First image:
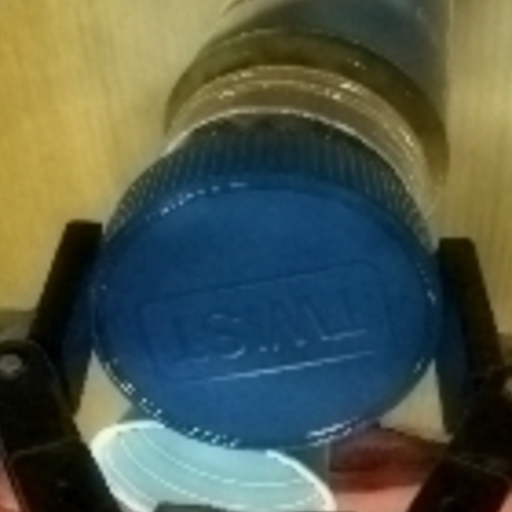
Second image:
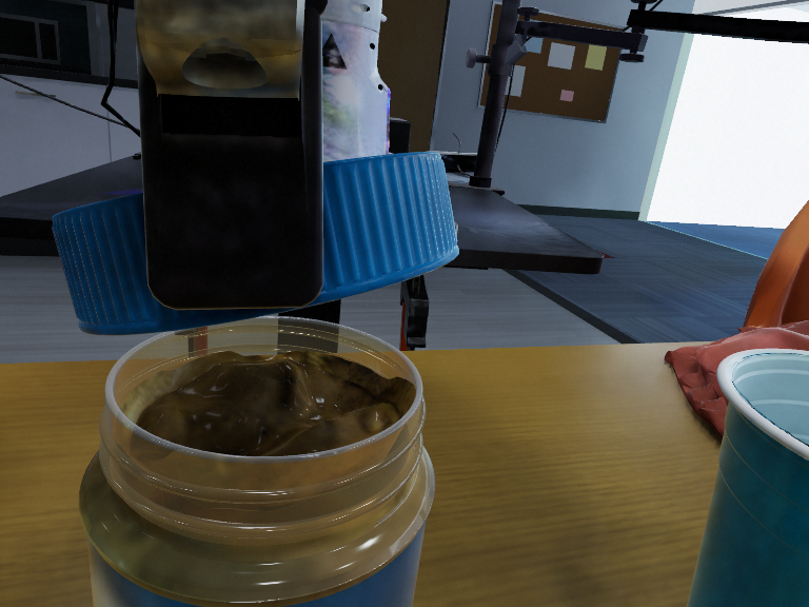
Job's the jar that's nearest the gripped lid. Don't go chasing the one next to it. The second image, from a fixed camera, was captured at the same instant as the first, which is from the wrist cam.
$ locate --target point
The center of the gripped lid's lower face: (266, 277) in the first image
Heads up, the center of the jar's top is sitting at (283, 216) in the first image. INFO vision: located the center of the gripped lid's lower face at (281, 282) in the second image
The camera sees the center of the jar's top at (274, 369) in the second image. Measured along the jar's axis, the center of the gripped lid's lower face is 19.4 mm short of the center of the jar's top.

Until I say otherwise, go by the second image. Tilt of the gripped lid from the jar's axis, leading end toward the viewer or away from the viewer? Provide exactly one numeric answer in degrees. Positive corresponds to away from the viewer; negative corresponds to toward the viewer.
-11
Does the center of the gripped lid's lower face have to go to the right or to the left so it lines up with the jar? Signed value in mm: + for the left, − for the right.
+1
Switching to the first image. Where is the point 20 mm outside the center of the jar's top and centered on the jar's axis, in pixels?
(263, 277)
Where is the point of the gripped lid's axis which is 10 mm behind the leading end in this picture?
(265, 303)
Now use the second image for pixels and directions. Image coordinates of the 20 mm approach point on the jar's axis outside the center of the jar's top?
(278, 280)
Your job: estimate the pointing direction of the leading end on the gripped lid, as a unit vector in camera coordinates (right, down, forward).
[0.17, 0.97, 0.19]
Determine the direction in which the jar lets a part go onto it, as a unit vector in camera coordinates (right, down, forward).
[-0.12, 0.94, 0.33]
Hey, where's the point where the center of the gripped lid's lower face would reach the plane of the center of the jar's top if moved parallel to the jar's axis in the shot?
(277, 368)
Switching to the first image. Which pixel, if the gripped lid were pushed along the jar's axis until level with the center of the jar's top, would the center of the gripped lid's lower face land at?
(285, 218)
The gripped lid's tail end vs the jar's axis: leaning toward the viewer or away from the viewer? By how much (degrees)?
16 degrees toward
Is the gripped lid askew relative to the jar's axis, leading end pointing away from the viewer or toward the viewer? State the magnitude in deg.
16 degrees away
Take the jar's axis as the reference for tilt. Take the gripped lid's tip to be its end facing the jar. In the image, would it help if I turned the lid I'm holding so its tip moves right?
Yes
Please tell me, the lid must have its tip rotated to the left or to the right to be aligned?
To the right.
